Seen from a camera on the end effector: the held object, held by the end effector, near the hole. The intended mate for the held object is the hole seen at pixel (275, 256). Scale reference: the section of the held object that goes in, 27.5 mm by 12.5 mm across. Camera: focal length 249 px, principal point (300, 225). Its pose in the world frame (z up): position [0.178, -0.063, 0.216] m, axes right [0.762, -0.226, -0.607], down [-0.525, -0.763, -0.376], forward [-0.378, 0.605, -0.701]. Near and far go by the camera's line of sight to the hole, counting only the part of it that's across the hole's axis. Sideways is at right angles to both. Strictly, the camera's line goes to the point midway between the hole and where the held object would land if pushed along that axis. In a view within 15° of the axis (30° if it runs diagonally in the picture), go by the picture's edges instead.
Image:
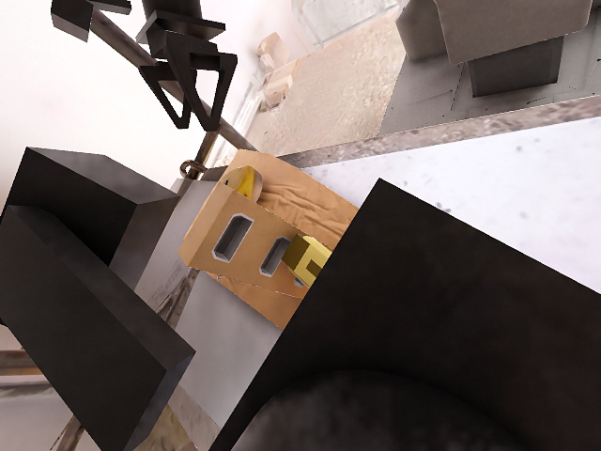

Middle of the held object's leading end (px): (293, 247)
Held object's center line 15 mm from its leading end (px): (307, 259)
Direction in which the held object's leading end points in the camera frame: [-0.63, -0.48, 0.61]
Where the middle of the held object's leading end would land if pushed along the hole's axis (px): (290, 245)
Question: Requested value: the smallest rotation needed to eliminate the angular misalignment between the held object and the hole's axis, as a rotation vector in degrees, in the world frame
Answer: [-7, -5, 7]
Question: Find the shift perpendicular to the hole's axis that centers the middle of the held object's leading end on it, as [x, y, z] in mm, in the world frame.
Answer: [-9.8, -6.7, 7.9]
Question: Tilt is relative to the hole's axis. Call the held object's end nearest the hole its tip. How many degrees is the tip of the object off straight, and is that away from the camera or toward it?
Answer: 8.9°, toward the camera
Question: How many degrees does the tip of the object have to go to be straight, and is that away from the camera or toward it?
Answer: 8.9°, away from the camera
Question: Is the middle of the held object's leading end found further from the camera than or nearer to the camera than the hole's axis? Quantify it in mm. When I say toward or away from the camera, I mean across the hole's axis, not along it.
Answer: 6 mm further
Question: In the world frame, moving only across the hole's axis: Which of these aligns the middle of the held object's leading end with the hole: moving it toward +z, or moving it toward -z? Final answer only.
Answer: +z
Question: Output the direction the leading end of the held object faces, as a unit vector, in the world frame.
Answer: [-0.46, 0.88, 0.14]
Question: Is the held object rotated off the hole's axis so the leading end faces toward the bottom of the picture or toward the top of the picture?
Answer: Up
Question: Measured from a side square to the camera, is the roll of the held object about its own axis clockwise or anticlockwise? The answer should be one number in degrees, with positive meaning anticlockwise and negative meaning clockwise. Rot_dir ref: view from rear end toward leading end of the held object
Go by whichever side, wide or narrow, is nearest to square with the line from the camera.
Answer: 16.8
